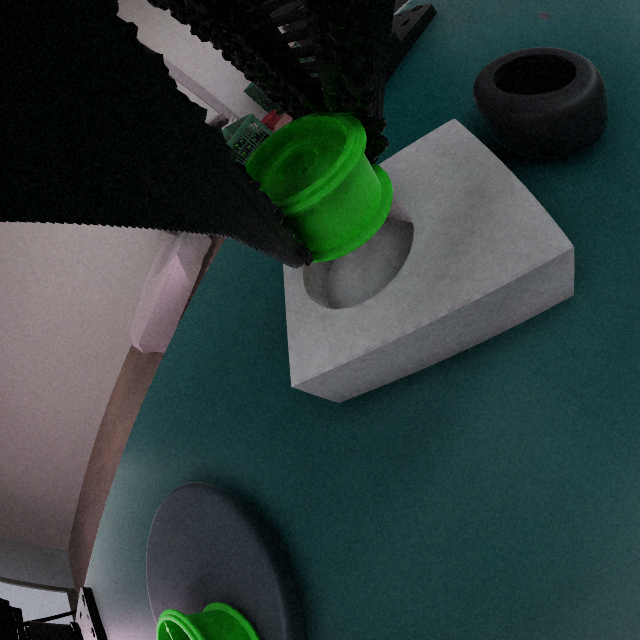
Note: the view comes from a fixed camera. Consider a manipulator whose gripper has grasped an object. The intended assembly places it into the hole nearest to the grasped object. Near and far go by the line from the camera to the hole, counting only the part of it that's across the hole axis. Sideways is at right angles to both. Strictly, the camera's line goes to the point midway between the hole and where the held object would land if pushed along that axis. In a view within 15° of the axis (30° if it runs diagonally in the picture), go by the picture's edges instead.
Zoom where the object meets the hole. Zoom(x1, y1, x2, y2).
zoom(240, 120, 480, 360)
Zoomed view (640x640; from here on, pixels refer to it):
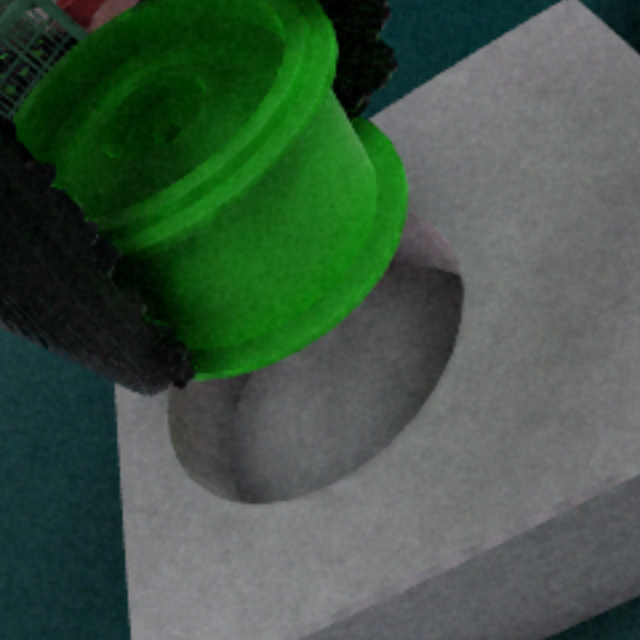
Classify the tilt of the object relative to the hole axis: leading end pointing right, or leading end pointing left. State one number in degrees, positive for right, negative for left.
-6
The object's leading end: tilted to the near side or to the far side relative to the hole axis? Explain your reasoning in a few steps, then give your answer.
If it were straight, the object would be seen about 57° from end-on
It's seen about 47° from end-on
Its back end leans 57 - 47 = 10° to the near side, so its leading end points to the far side
Final answer: far side
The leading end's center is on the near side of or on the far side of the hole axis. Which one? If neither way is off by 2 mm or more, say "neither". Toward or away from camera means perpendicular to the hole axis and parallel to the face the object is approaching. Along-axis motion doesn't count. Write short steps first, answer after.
Leading end at (250, 239), hole at (302, 342)
Gap along the axis ≈ 12.3 mm
Pushed straight in, it lands at (317, 306)
Its miss has a component of 14.8 px to the far side
Scale that way ≈ 5.81 px/mm
Offset = 14.8 / 5.81 = 2.5 mm
Final answer: far side
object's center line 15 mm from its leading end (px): (175, 144)
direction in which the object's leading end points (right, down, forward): [0.47, 0.33, 0.82]
